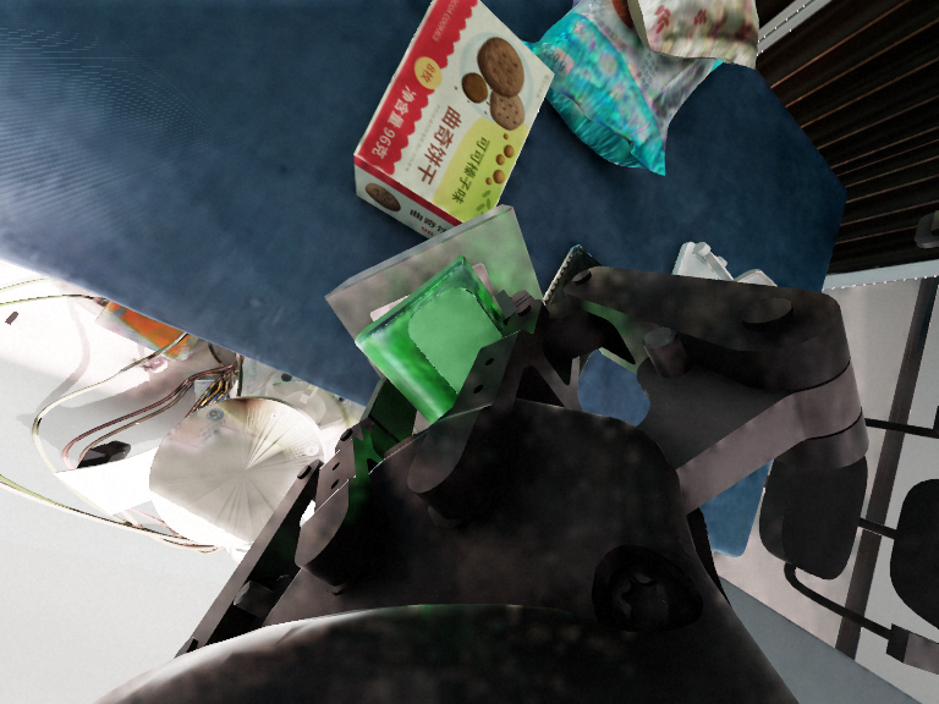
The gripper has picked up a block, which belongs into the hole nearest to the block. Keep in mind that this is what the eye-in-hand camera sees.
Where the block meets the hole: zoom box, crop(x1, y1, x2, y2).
crop(270, 200, 550, 480)
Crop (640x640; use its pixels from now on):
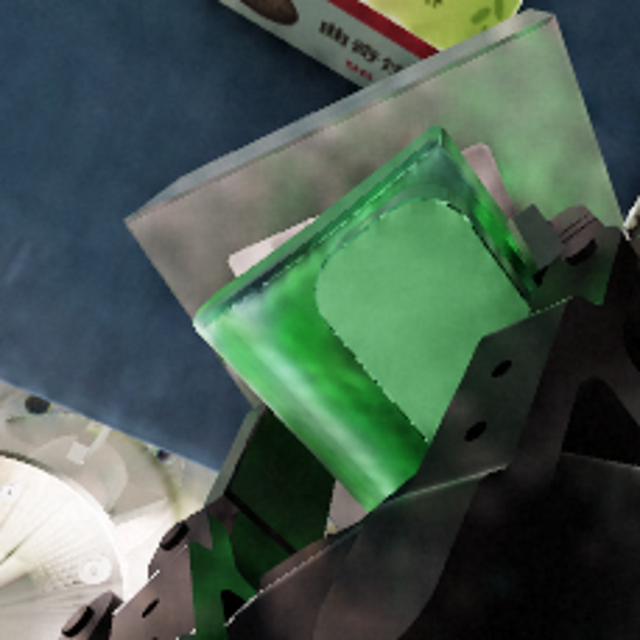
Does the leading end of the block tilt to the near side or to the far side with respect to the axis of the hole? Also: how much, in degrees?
Far side, 7 degrees
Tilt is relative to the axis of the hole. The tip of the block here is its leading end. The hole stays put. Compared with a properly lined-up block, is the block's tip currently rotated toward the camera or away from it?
The tip is rotated 7° away from the camera.
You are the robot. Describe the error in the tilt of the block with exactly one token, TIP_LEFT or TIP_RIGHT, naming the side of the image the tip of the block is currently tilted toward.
TIP_RIGHT
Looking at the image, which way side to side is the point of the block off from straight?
Right
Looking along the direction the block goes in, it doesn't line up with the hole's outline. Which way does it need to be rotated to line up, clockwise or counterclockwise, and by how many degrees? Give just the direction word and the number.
clockwise 12
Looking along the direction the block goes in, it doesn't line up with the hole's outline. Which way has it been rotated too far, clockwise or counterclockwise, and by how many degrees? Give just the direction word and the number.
counterclockwise 12
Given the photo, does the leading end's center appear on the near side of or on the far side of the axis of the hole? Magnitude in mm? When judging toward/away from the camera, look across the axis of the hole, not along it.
Near side, 5 mm
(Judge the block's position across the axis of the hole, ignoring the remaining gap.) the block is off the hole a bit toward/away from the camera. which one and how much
toward, 5 mm
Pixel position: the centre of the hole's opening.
(418, 331)
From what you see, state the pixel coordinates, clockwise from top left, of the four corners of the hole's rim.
(225, 258), (485, 139), (590, 395), (366, 480)
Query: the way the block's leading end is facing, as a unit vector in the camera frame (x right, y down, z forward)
[-0.01, -0.36, 0.93]
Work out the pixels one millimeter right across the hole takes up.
4.1
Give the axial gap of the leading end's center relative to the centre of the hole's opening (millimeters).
13 mm
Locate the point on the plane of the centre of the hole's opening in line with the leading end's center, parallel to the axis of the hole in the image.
(419, 310)
